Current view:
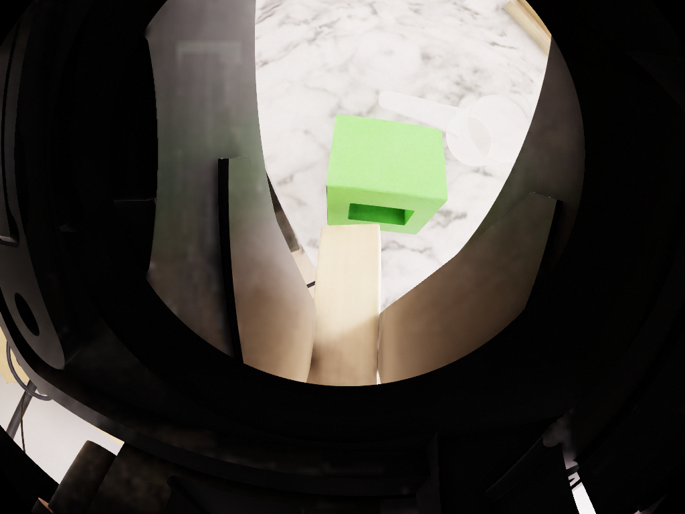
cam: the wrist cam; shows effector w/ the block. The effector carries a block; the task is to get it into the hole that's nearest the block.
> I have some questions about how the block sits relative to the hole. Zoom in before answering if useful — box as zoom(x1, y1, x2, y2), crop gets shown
zoom(200, 170, 470, 440)
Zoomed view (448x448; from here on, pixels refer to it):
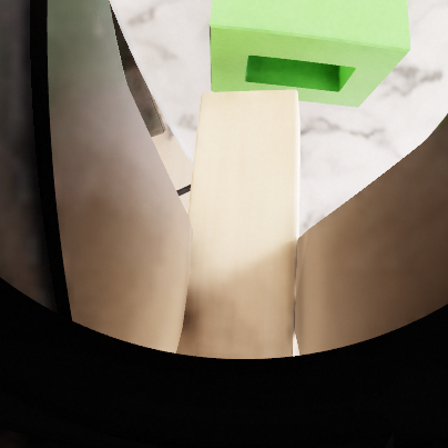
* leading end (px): [252, 105]
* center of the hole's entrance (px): [297, 74]
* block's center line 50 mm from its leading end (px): [241, 294]
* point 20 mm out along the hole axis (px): [293, 142]
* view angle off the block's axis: 58 degrees
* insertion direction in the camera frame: [0.09, -0.97, 0.24]
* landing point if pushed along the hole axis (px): [255, 65]
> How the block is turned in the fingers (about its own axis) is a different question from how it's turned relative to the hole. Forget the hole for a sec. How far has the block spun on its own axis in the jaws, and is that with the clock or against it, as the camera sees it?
12 degrees against the clock
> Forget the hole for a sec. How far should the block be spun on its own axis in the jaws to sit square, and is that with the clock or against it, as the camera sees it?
12 degrees with the clock
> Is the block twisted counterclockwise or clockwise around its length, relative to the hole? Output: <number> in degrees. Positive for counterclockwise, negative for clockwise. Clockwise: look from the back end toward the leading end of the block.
+13
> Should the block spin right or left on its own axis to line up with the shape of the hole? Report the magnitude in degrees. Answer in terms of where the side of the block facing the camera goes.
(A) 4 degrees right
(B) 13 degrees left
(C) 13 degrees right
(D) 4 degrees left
C
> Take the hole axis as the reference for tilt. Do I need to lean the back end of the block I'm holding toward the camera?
No.
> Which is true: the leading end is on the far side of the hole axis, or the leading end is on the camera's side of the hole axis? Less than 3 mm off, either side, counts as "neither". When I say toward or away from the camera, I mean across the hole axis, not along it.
camera's side
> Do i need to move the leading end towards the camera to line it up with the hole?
no
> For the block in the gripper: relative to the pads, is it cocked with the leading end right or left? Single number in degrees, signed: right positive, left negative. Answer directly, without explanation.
0
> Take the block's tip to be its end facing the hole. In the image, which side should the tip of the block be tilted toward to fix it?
Right
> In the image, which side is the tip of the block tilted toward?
Left
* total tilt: 13 degrees
